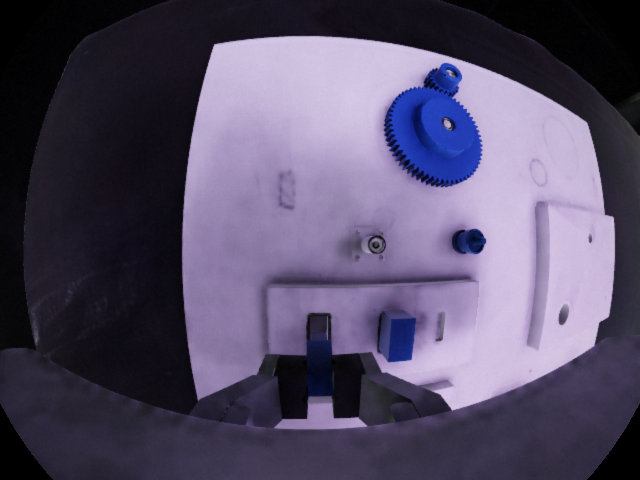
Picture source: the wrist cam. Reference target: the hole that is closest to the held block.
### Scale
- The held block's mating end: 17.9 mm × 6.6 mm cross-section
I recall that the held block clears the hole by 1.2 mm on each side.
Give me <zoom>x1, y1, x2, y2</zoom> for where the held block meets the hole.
<zoom>250, 290, 350, 390</zoom>
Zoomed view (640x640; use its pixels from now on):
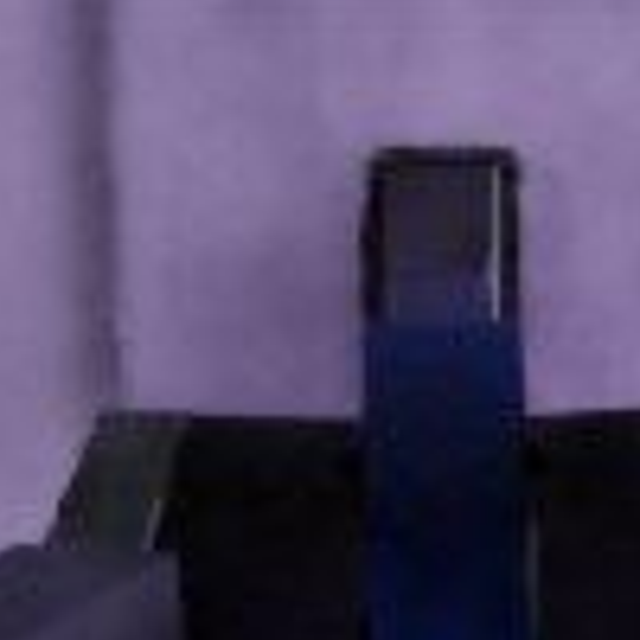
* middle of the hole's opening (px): (440, 294)
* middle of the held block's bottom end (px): (445, 386)
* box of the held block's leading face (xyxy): [391, 266, 497, 496]
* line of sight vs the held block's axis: 29°
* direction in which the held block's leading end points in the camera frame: [-0.02, -0.07, 1.00]
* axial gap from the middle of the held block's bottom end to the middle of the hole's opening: 16.5 mm
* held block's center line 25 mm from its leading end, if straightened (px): (462, 573)
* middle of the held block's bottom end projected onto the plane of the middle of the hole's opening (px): (438, 300)
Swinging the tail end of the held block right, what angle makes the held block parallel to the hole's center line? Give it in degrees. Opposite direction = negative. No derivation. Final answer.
1
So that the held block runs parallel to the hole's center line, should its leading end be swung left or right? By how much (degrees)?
left, 1°
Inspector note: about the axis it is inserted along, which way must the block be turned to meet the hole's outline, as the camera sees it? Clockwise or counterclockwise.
clockwise
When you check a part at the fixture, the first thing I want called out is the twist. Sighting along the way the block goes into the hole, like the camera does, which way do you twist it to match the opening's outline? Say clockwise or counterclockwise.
clockwise
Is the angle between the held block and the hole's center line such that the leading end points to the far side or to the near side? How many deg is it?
near side, 5°
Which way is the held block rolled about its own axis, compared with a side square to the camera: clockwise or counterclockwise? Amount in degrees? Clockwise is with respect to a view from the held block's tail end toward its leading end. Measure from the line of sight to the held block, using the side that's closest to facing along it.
0°
